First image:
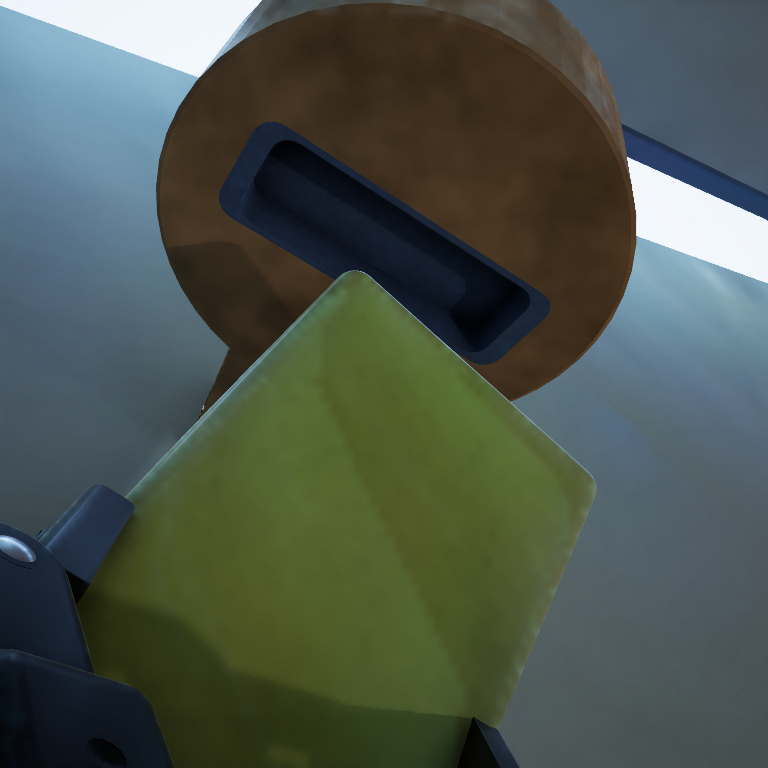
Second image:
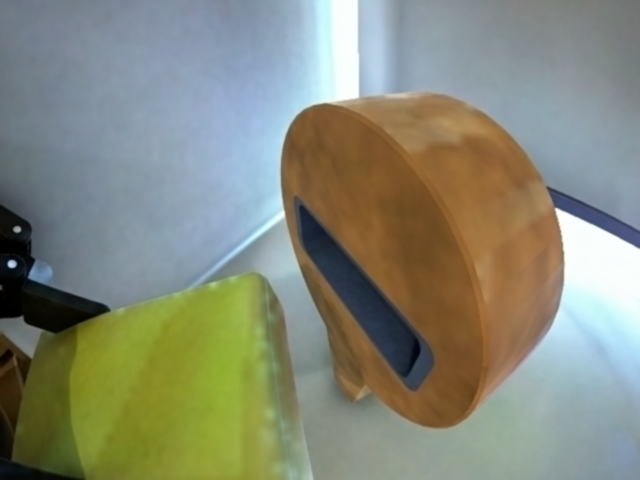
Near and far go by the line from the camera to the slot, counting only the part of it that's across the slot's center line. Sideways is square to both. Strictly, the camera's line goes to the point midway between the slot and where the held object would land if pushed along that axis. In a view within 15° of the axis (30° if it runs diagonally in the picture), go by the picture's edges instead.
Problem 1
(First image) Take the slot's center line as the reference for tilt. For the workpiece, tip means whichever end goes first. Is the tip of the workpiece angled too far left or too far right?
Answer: Too far right
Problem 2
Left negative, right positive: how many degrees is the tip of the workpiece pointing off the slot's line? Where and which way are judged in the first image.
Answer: 20°
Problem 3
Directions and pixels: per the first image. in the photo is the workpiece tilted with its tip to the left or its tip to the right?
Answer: right
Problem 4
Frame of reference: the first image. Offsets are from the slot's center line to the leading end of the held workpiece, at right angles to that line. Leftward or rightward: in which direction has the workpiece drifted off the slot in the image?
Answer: Rightward
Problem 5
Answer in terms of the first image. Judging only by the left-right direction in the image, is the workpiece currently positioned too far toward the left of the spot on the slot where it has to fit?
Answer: No
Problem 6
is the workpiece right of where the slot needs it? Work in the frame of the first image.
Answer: yes
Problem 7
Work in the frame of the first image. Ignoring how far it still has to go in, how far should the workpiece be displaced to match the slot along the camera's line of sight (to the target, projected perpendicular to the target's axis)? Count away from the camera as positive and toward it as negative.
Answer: -10.0 mm
